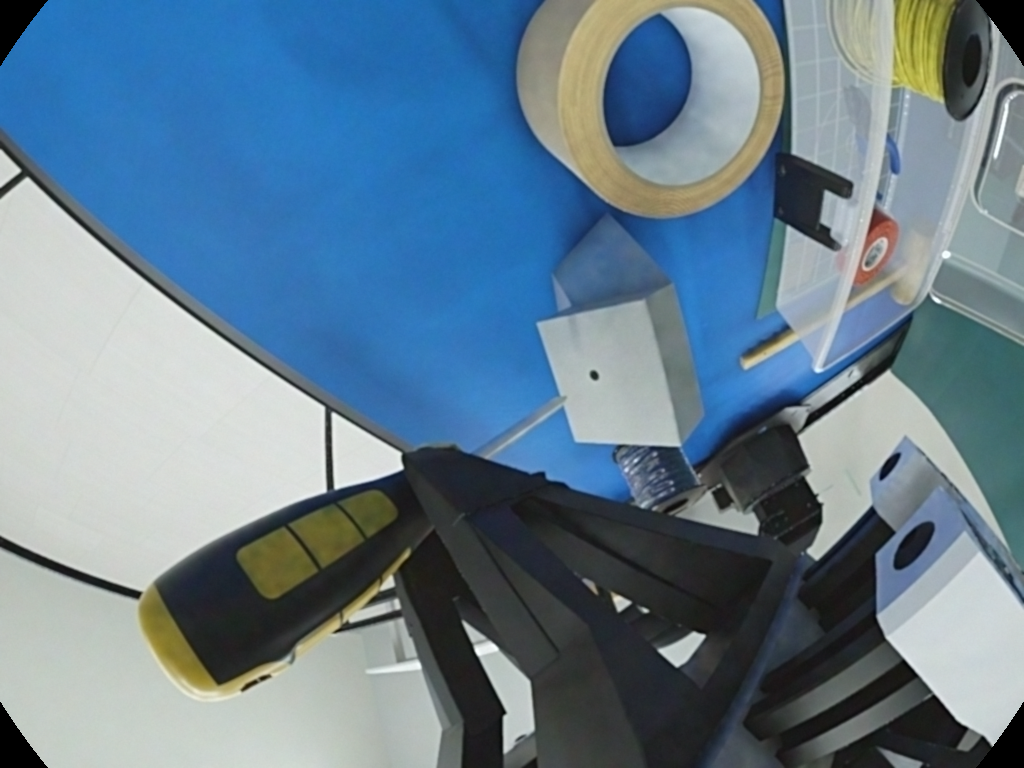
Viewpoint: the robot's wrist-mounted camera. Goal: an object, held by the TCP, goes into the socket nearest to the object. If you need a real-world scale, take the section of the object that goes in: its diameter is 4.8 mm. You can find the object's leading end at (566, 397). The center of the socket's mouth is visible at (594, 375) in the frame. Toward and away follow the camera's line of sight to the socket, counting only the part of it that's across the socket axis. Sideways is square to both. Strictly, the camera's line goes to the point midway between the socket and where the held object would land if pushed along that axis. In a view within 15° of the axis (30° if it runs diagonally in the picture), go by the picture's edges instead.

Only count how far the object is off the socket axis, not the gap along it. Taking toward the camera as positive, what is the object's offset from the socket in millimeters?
-2.7 mm

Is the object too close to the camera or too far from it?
Too far

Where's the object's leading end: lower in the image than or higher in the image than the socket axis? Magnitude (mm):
0.7 mm lower

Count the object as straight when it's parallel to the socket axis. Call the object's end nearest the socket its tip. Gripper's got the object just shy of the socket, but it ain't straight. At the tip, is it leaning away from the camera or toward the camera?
Away

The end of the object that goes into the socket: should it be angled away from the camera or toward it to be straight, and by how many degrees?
Toward the camera, 18°
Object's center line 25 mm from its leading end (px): (540, 415)
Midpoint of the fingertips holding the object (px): (418, 485)
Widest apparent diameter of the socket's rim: 12 px
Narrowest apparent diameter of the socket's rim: 9 px
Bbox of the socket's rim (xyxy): [589, 369, 599, 381]
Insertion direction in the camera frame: [0.68, -0.39, 0.62]
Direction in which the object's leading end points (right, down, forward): [0.50, -0.25, 0.83]
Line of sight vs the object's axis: 28°
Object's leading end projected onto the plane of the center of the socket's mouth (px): (591, 379)
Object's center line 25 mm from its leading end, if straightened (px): (527, 423)
